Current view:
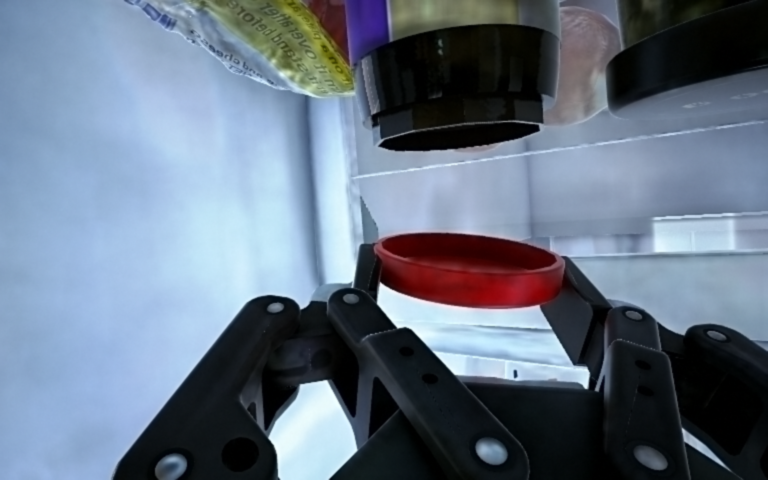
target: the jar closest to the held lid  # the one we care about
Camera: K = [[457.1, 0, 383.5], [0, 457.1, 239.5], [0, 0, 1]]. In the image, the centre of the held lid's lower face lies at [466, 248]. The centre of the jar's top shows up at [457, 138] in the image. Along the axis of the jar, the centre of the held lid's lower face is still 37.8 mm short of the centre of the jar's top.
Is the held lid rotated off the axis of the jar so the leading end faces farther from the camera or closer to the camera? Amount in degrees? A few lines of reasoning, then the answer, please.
If it were straight, the held lid would be seen about 95° from end-on
It's seen about 101° from end-on
Its rear end leans 101 - 95 = 6° farther from the camera, so its leading end points closer to the camera
Answer: Closer, 6 degrees
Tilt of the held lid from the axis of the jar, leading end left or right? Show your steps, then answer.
Leading end at [466, 248]
10 mm back along its center line: [463, 276]
If it were straight, that would be at [468, 277]
The difference has a component of 4.5 px left
At about 2.91 px/mm, that's 4.5 / 2.91 = 1.5 mm
Its rear end leans asin(1.5 / 10) = 9° that way, so its leading end points right
Answer: Right
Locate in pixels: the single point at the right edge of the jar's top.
[545, 129]
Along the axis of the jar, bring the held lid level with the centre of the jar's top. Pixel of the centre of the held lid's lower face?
[458, 138]
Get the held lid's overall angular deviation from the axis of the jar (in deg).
11 degrees
